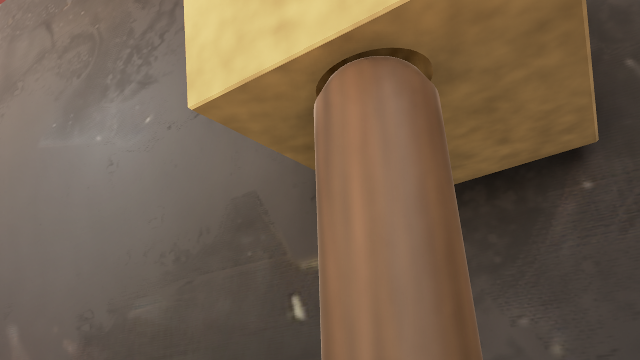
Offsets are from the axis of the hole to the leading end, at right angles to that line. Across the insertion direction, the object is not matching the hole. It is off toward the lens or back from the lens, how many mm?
Toward the lens, 5 mm.

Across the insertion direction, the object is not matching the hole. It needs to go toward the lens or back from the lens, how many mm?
Back from the lens, 5 mm.

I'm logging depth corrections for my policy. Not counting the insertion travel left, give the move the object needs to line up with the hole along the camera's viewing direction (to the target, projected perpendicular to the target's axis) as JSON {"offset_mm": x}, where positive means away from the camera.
{"offset_mm": 5}

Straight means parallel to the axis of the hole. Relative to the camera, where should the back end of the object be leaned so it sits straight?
Away from the camera

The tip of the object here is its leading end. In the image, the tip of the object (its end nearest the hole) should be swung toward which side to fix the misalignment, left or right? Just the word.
left
